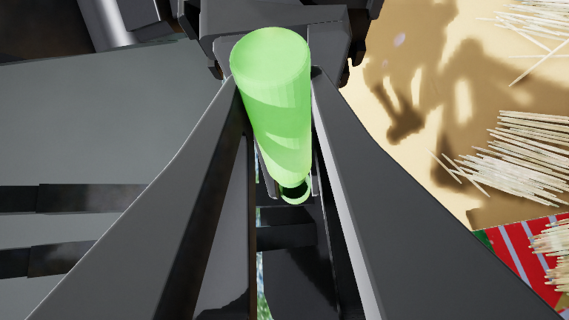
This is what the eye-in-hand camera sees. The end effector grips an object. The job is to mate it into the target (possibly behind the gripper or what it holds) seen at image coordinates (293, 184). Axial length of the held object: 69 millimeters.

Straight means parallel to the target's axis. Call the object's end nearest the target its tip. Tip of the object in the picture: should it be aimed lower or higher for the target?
higher
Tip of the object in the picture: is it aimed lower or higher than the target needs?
lower
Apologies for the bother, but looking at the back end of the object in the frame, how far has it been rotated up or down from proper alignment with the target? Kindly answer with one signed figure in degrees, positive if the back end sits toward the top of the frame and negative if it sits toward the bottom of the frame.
+14°
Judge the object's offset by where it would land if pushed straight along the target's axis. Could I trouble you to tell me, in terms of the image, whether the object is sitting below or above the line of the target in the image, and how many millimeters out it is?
Above, 2 mm
